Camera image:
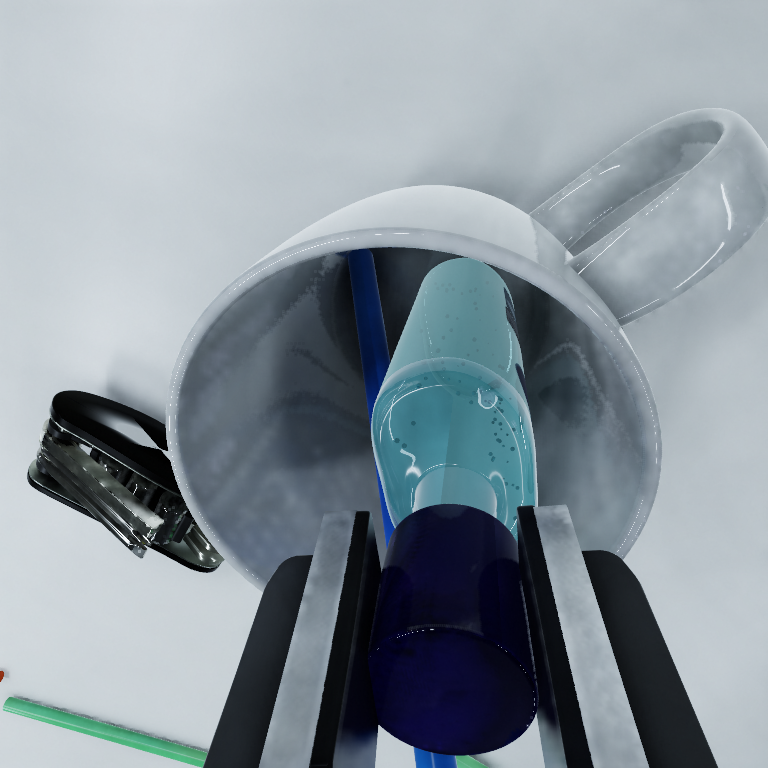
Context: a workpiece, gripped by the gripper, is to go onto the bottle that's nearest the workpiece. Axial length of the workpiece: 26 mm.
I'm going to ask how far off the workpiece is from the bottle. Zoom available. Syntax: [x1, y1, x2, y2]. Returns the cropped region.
[240, 368, 640, 768]
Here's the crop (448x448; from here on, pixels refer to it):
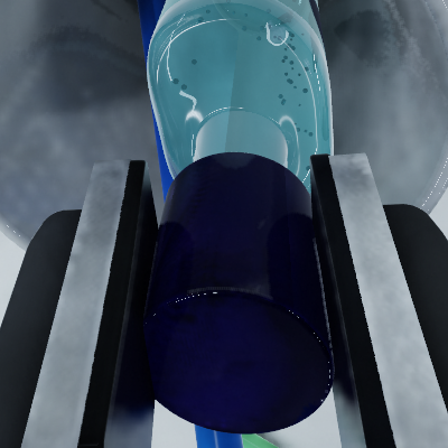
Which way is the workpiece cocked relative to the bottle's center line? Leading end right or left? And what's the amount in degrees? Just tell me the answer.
Left, 1 degree
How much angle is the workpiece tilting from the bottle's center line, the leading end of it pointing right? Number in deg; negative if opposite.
-1
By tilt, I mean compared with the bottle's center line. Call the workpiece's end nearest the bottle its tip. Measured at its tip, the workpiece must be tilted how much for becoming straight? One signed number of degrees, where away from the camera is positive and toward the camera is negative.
-4°
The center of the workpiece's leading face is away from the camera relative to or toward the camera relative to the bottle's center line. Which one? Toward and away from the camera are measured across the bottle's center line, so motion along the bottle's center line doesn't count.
Away
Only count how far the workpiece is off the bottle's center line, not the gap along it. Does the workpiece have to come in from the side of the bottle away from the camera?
Yes
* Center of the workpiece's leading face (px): x=238, y=212
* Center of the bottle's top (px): x=241, y=149
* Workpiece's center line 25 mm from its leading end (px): x=231, y=358
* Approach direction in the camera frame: [0.17, -0.45, 0.88]
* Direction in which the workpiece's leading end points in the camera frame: [0.15, -0.39, 0.91]
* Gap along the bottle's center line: 13 mm
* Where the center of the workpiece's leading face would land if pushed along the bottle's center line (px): x=243, y=158
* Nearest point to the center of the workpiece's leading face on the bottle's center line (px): x=236, y=202
